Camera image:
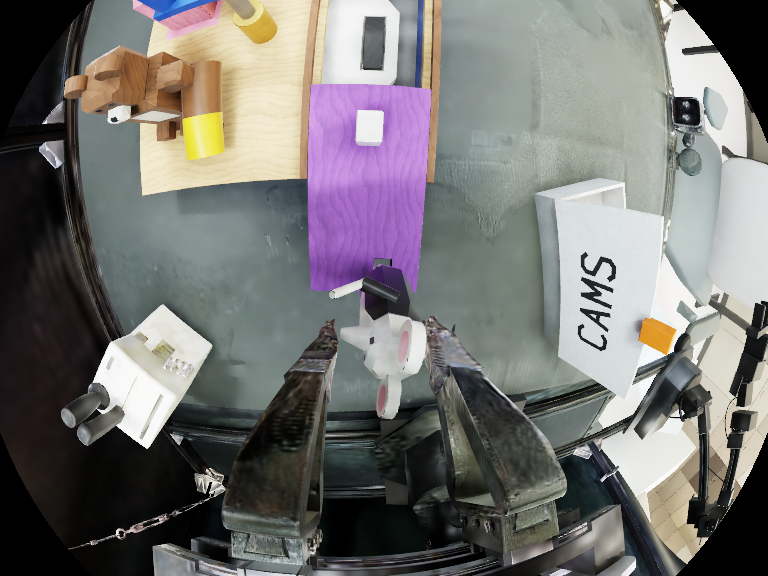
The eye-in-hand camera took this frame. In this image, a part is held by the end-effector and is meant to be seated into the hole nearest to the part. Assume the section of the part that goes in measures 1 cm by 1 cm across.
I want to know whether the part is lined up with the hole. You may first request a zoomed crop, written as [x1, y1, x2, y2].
[320, 230, 420, 330]
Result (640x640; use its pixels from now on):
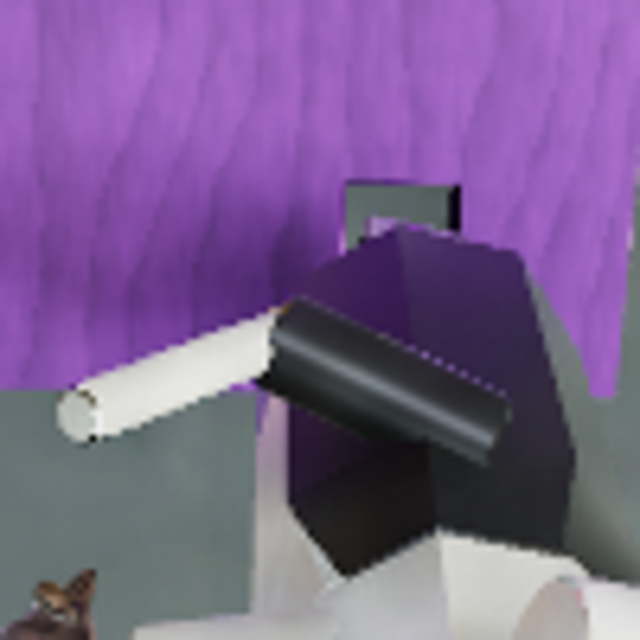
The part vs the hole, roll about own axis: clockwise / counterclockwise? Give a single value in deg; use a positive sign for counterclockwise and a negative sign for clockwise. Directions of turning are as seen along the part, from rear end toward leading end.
-12
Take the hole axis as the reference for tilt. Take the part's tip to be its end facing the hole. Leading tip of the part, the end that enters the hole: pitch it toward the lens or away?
Away
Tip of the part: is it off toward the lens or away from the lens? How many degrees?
Toward the lens, 4°
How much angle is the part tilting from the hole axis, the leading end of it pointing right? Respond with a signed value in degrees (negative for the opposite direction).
+1
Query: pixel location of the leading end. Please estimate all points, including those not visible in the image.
(402, 255)
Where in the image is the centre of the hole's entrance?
(399, 238)
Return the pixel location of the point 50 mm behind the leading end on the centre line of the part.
(439, 533)
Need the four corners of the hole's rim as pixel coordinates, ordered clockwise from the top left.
(344, 183), (458, 186), (451, 291), (340, 289)
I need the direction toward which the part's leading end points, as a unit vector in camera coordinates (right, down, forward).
[-0.06, -0.47, 0.88]
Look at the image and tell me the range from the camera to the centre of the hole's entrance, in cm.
18.8 cm
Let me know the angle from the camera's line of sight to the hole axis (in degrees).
20 deg
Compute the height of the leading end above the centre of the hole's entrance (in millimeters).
9 mm
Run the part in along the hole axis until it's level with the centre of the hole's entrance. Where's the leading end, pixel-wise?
(396, 224)
